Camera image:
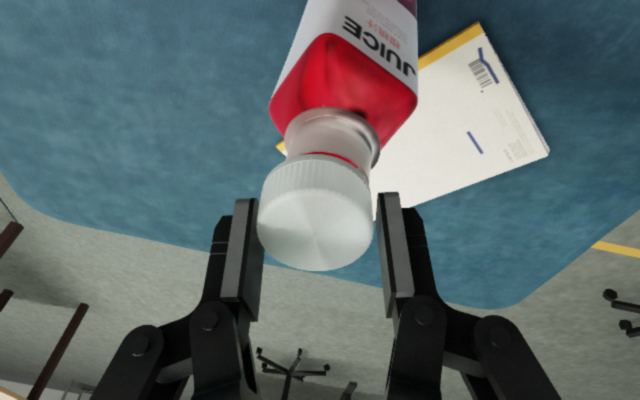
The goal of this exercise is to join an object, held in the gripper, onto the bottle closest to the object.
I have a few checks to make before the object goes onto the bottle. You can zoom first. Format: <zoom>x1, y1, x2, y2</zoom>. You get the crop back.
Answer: <zoom>230, 80, 410, 260</zoom>
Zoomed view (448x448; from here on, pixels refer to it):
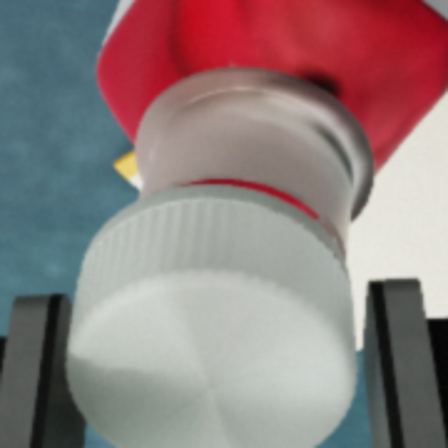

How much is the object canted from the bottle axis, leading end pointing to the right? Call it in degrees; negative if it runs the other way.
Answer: -5.9

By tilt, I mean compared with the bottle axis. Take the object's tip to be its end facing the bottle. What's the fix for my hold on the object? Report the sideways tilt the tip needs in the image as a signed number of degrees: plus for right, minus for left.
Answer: 5.9°

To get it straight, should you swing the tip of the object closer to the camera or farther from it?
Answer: closer

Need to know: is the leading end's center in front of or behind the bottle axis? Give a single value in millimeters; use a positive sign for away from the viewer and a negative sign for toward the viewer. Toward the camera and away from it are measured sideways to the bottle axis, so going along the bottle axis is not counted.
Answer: 0
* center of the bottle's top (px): [236, 255]
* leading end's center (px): [215, 295]
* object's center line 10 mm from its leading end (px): [214, 341]
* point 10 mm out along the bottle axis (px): [228, 304]
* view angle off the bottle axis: 48.1 degrees
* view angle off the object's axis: 41.3 degrees

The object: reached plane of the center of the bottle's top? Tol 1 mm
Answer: no
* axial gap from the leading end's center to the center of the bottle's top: 9 mm
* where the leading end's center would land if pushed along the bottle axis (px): [224, 252]
